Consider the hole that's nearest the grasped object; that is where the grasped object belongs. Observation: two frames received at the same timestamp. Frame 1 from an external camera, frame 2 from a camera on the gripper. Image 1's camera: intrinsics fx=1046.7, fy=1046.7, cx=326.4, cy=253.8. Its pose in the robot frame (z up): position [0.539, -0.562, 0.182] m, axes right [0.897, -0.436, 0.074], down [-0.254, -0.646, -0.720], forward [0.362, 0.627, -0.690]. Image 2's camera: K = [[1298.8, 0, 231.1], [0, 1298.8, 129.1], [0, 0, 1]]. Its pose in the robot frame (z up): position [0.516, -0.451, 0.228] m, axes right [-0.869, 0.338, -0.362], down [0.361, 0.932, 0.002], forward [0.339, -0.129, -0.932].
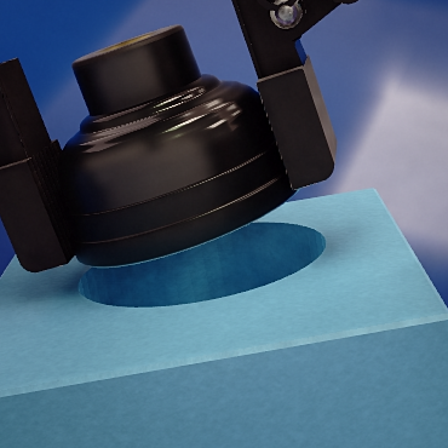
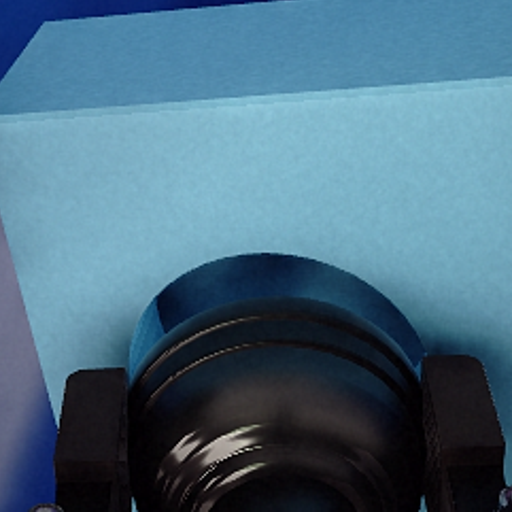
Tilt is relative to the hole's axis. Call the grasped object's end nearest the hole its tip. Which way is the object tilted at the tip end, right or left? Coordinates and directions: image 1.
Right
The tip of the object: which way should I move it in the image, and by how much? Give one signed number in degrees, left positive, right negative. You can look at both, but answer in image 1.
9.7°
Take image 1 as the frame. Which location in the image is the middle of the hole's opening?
(203, 260)
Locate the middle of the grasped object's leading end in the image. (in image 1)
(193, 217)
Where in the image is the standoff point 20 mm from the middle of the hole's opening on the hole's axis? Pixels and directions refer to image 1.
(181, 148)
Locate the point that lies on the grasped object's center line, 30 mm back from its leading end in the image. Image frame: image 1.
(129, 50)
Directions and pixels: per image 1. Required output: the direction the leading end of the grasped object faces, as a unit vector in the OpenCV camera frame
[0.31, 0.90, 0.29]
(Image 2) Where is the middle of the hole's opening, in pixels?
(278, 382)
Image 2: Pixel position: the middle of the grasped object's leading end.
(273, 419)
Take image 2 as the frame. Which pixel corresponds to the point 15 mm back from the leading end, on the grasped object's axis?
(278, 495)
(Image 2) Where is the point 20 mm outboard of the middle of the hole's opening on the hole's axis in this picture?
(259, 479)
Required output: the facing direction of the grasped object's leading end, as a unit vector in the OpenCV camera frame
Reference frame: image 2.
[-0.02, -0.45, 0.89]
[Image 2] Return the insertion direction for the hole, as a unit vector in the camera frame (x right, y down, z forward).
[0.15, -0.45, 0.88]
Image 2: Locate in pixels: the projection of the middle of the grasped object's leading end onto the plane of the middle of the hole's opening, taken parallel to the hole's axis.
(280, 383)
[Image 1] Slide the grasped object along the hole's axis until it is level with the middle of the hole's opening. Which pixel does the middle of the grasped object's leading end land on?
(201, 260)
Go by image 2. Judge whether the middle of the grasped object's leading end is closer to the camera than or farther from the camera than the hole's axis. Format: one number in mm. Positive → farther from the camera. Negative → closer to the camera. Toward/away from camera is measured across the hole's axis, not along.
0.1
